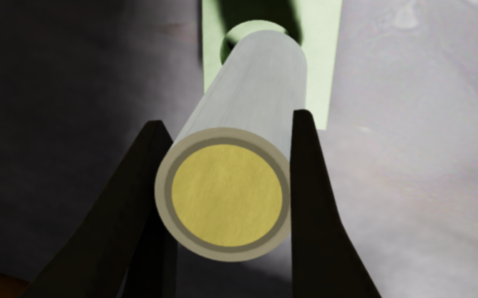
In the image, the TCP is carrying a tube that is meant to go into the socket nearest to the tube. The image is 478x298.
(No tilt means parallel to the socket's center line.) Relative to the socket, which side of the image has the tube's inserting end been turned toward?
Right

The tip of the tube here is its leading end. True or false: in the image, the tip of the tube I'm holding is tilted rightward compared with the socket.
True

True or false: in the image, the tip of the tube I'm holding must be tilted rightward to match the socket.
False

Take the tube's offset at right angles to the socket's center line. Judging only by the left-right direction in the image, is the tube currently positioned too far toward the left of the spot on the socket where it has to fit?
No

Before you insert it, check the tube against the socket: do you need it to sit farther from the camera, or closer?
Farther

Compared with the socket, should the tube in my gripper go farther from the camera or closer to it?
It should go farther from the camera.

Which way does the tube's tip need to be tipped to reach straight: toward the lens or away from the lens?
Toward the lens, by 18°.

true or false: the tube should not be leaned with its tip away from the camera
true
